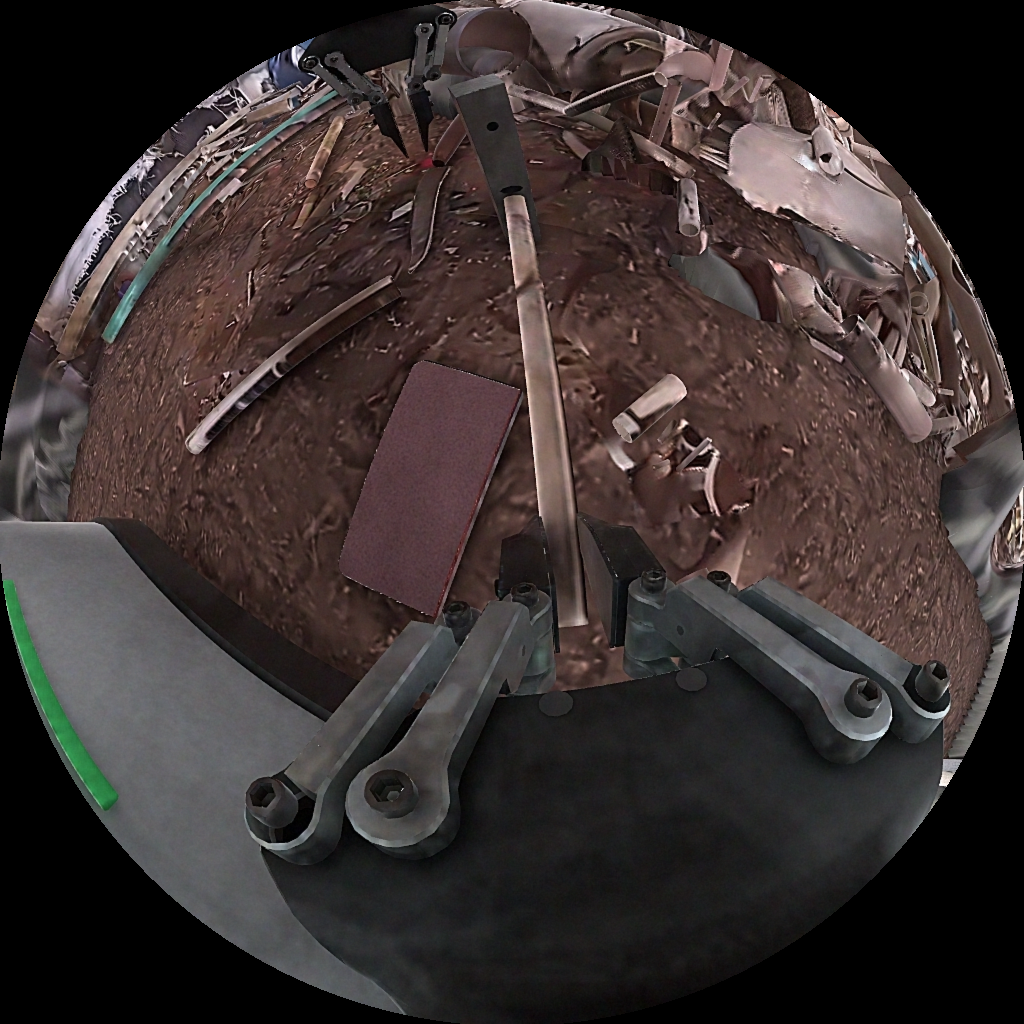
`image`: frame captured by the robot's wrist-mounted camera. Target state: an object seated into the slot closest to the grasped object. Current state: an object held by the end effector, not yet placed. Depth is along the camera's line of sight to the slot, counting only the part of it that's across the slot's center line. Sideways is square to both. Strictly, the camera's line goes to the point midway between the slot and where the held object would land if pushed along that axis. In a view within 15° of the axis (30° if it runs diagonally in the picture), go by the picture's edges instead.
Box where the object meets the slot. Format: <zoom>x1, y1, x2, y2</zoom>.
<zoom>470, 150, 570, 250</zoom>
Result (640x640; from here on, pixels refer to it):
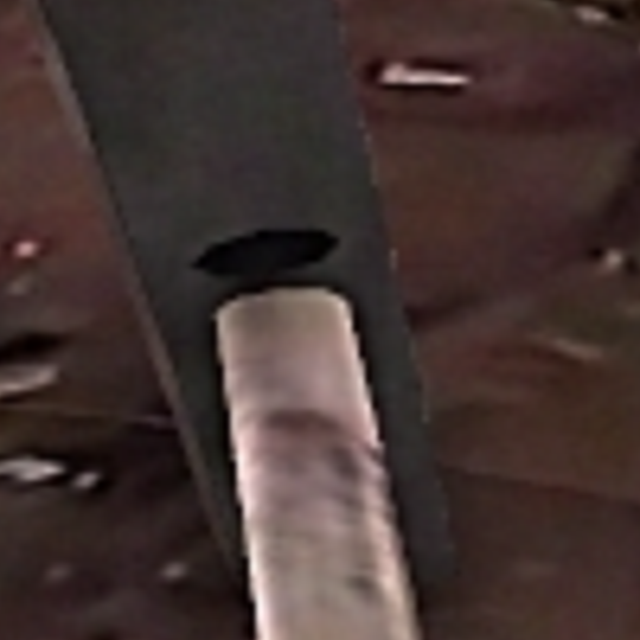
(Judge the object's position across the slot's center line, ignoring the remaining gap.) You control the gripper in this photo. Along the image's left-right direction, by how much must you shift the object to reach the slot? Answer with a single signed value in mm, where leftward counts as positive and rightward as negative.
-1.6 mm
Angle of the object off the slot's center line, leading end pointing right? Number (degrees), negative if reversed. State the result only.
7.5
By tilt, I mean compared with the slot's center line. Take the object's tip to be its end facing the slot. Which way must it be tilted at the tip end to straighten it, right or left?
left
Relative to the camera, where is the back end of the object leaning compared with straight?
Toward the camera
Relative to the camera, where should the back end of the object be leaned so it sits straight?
Away from the camera
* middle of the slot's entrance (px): [266, 252]
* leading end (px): [280, 306]
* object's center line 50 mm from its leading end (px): [320, 520]
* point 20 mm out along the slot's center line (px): [321, 346]
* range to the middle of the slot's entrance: 28.6 cm
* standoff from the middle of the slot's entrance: 11.3 mm
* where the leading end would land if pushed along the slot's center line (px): [251, 254]
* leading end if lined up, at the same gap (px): [296, 304]
